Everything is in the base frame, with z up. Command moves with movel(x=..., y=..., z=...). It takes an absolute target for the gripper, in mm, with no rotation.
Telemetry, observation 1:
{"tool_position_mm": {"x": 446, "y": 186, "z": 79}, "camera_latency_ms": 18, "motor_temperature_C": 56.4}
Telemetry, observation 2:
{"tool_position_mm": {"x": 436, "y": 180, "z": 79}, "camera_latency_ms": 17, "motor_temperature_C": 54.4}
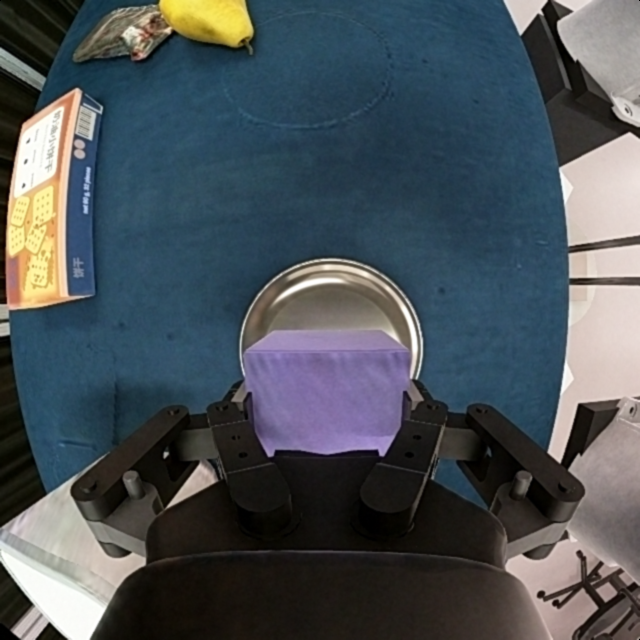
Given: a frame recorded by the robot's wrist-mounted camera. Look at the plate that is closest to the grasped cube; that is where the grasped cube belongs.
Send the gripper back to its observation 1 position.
movel(x=446, y=186, z=79)
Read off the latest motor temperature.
54.4 C
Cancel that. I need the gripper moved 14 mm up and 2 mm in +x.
movel(x=438, y=180, z=93)
